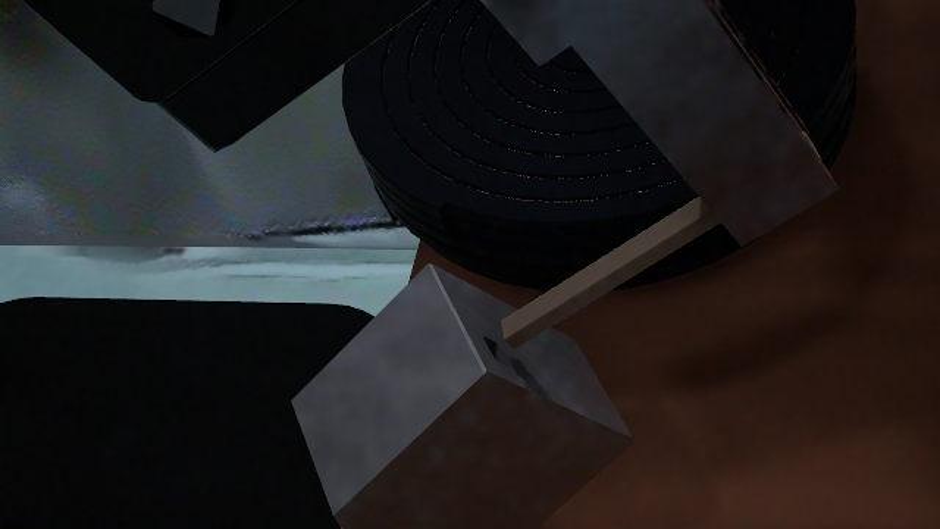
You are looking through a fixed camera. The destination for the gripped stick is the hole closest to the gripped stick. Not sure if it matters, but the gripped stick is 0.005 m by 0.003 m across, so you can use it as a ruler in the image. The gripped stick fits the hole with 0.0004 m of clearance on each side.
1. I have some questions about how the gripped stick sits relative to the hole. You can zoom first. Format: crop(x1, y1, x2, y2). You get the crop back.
crop(460, 180, 680, 400)
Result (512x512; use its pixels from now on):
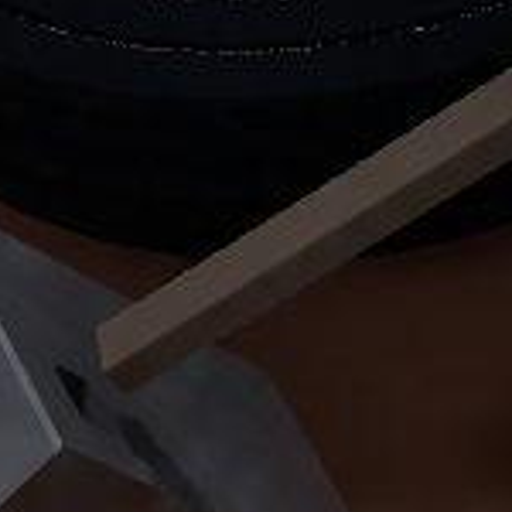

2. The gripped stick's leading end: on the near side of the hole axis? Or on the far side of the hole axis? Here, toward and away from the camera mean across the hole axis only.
Far side

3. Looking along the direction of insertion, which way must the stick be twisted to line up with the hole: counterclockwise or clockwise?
counterclockwise

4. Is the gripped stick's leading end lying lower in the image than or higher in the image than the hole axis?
Higher

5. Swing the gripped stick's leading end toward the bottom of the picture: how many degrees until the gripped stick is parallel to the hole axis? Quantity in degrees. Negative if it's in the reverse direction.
10.9

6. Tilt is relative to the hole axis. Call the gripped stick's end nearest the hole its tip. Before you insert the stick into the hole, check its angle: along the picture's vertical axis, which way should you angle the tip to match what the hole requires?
Down

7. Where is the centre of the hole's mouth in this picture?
[84, 400]

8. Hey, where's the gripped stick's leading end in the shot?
[112, 361]

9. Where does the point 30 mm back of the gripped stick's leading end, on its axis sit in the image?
[472, 137]

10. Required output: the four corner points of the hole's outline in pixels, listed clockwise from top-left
[52, 363], [85, 379], [116, 437], [83, 421]

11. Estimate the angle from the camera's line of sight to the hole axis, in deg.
71.1°

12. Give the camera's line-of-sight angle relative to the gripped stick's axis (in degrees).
70.2°

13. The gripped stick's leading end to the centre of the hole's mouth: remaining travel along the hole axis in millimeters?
2.2 mm

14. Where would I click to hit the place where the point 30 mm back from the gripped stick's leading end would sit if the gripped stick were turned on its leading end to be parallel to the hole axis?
[421, 68]

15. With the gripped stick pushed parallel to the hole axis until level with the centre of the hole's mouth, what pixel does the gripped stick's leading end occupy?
[90, 382]

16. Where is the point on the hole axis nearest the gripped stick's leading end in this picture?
[106, 379]
